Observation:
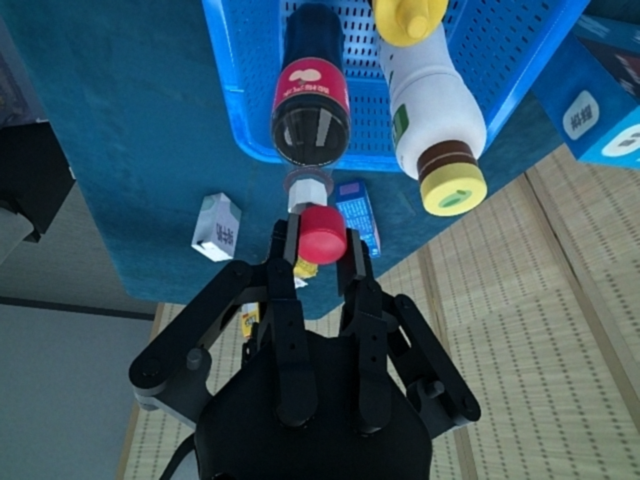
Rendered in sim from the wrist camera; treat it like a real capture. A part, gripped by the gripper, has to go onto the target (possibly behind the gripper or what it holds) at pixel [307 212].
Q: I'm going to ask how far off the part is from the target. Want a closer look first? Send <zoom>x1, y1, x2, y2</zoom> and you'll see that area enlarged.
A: <zoom>250, 170, 360, 280</zoom>
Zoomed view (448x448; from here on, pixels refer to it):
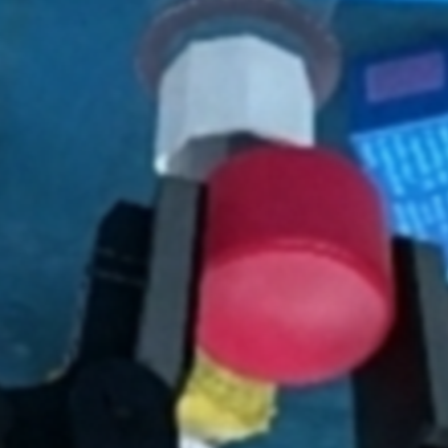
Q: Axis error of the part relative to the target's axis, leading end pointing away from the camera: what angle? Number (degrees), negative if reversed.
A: +14
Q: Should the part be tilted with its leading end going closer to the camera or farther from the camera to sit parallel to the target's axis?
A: Closer
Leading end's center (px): [287, 223]
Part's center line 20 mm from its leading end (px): [287, 318]
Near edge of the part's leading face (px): [291, 144]
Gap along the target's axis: 0.0098 m
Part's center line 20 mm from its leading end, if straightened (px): [286, 339]
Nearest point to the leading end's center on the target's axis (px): [232, 224]
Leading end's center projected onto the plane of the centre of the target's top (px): [288, 171]
